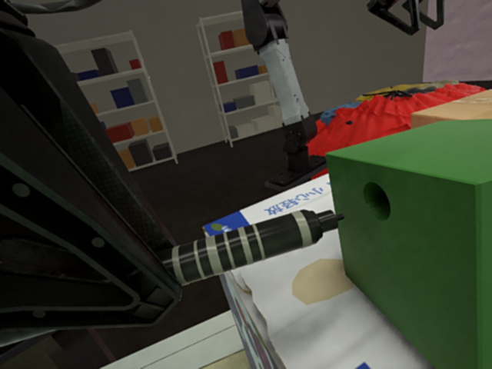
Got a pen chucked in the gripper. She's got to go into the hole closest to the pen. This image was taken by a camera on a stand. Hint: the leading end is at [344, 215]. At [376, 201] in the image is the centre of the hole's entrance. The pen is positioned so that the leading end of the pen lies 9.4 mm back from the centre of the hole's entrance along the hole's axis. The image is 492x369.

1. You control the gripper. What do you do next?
Shift the pen 1.6 mm toward the top of the picture and 6.1 mm nearer to the camera. Then slide it straight in.
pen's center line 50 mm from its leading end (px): [205, 258]
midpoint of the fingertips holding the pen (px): [167, 280]
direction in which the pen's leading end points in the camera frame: [0.96, -0.27, 0.09]
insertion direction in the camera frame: [0.96, -0.27, 0.09]
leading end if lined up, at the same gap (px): [350, 209]
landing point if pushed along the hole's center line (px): [368, 208]
